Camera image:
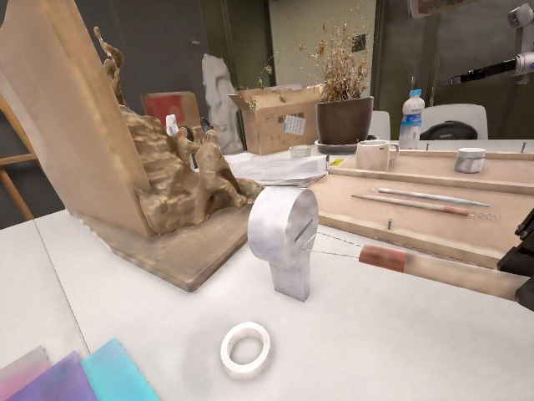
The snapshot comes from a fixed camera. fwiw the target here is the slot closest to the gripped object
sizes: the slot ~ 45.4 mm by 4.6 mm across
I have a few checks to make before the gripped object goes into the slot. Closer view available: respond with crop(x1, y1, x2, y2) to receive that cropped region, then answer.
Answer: crop(290, 90, 530, 330)
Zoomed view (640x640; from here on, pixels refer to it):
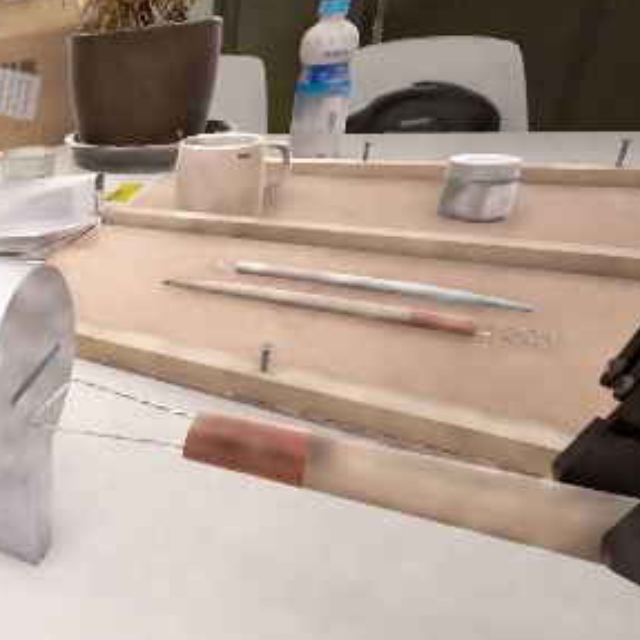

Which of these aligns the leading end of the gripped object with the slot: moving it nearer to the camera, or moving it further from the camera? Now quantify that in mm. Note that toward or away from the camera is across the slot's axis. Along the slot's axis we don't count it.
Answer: Can't tell exactly from this view: probably between 11.0 mm nearer and 1.0 mm nearer. A closer look or another angle would help.

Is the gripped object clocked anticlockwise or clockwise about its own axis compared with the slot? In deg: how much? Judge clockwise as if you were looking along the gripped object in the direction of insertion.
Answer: Clockwise, 8°

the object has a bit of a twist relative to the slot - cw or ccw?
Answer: cw

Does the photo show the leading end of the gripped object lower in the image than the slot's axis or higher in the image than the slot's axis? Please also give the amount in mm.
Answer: Lower, 8.9 mm

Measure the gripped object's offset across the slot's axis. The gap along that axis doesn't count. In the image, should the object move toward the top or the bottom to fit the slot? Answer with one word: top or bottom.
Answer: top
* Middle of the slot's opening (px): (37, 372)
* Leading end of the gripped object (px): (50, 399)
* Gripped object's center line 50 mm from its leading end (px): (193, 433)
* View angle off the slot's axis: 69°
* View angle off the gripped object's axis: 69°
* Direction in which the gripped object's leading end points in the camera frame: [-0.83, -0.12, 0.55]
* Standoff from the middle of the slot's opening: 5.7 mm
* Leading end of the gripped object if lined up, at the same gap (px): (51, 375)
